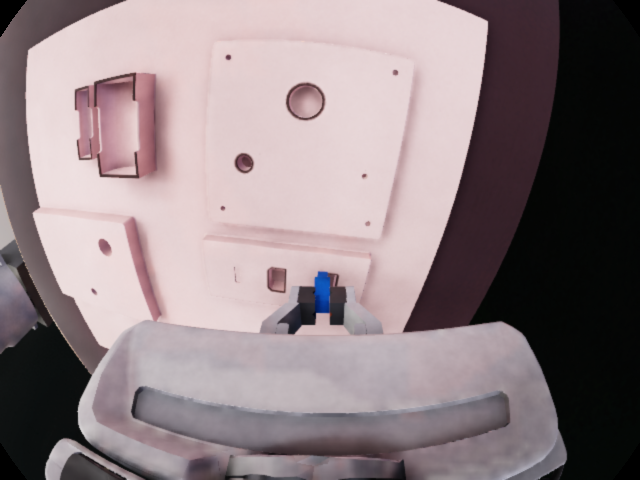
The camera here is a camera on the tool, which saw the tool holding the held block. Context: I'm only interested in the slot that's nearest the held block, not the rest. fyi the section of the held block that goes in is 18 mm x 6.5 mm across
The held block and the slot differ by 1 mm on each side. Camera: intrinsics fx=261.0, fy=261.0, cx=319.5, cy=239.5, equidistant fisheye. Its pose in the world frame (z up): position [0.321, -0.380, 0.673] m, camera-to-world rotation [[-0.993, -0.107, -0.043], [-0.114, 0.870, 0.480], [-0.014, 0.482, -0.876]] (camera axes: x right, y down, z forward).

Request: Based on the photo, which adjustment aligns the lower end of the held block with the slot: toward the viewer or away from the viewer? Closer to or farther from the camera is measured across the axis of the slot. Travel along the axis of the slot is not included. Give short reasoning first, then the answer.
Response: Leading end at (322, 282), slot at (328, 286)
Gap along the axis ≈ 8.4 mm
Pushed straight in, it lands at (322, 275)
Its miss has a component of 10.9 px toward the viewer
Scale that way ≈ 1.14 px/mm
Offset = 10.9 / 1.14 = 9.6 mm
Answer: away
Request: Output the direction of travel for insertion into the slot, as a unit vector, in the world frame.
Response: [0.00, 0.00, -1.00]
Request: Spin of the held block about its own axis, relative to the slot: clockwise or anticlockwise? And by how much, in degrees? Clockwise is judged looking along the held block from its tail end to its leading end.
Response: 8 degrees anticlockwise
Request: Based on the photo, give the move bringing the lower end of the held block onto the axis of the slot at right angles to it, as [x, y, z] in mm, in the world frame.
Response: [-5.3, 8.9, 0.0]
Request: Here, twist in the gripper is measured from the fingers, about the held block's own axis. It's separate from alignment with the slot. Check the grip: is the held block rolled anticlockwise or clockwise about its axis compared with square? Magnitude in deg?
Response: 0 degrees
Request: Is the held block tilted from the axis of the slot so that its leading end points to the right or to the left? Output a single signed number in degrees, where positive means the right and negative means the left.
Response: 1
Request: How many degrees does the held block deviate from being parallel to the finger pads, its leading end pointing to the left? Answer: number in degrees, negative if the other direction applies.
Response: 0
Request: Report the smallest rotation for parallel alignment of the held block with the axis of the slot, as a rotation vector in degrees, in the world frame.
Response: [-4, -1, 0]
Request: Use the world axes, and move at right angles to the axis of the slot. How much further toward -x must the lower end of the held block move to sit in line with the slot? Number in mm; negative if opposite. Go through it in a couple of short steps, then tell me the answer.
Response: Move to the right ≈ 4.1 mm, along [-0.99, -0.13, 0.00]
Move away from the viewer ≈ 9.6 mm, along [-0.13, 0.99, 0.00]
x: 4.1 × -0.99 + 9.6 × -0.13 = -5.3 mm
Answer: 5.3
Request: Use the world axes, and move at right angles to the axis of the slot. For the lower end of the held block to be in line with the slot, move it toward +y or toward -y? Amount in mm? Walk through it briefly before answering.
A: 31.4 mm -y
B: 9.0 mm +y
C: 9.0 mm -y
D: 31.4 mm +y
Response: Move to the right ≈ 4.1 mm, along [-0.99, -0.13, 0.00]
Move away from the viewer ≈ 9.6 mm, along [-0.13, 0.99, 0.00]
y: 4.1 × -0.13 + 9.6 × 0.99 = 9.0 mm
Answer: B
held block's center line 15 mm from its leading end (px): (322, 296)
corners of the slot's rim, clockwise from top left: (324, 274), (337, 275), (332, 297), (321, 296)
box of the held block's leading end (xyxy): [317, 271, 327, 293]
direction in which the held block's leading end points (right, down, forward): [0.03, -0.41, 0.91]
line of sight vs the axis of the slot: 39 degrees
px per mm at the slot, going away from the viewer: 1.1
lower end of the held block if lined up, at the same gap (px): (329, 293)
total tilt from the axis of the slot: 5 degrees
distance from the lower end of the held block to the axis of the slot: 10.4 mm
